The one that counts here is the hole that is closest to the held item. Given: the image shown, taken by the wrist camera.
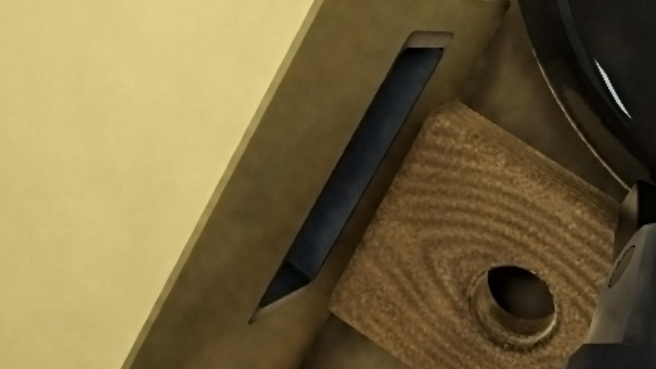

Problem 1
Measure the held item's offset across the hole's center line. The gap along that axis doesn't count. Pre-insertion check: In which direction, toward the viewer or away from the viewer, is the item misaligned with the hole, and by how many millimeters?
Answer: Away from the viewer, 11 mm
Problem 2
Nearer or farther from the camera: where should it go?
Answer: nearer
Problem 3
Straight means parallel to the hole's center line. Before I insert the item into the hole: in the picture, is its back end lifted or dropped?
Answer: Lifted
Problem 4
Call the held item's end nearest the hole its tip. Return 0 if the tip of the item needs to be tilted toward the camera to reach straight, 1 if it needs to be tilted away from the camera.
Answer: 1
